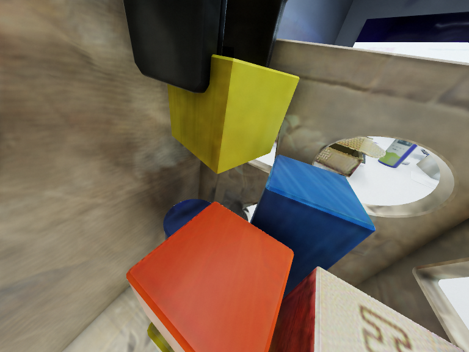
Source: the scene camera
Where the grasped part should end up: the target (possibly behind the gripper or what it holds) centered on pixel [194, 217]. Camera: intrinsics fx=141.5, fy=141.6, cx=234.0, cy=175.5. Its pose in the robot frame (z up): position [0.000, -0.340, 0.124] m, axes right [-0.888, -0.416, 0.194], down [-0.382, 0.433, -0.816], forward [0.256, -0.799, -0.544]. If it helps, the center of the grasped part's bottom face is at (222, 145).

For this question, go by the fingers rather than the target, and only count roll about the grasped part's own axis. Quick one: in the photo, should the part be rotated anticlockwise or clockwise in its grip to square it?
It should be rotated anticlockwise in its grip.

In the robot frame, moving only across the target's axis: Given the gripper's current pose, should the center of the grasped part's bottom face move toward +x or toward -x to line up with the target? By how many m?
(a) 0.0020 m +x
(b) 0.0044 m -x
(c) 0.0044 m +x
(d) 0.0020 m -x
c

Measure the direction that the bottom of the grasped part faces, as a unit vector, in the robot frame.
[0.02, -0.07, -1.00]

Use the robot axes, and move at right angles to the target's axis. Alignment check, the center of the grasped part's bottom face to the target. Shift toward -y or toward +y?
+y

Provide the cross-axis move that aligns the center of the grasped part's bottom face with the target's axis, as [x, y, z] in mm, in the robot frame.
[4.4, 10.0, 0.0]

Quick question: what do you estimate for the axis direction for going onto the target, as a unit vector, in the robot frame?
[0.00, 0.00, -1.00]

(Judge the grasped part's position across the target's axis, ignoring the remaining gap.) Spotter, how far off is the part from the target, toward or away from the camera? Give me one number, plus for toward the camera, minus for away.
-6.5 mm

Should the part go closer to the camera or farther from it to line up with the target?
Closer

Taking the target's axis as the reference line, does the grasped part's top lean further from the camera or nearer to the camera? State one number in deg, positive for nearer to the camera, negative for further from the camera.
4

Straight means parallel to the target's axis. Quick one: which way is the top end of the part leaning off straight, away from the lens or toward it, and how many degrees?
Toward the lens, 4°

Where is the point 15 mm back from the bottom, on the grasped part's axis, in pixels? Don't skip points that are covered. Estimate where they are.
(228, 106)

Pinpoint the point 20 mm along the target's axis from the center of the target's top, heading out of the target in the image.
(196, 187)

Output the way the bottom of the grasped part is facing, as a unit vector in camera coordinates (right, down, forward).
[-0.18, 0.78, 0.60]

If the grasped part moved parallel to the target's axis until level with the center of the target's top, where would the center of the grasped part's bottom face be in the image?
(212, 209)

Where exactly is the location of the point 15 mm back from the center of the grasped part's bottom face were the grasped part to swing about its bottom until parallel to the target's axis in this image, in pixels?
(229, 105)
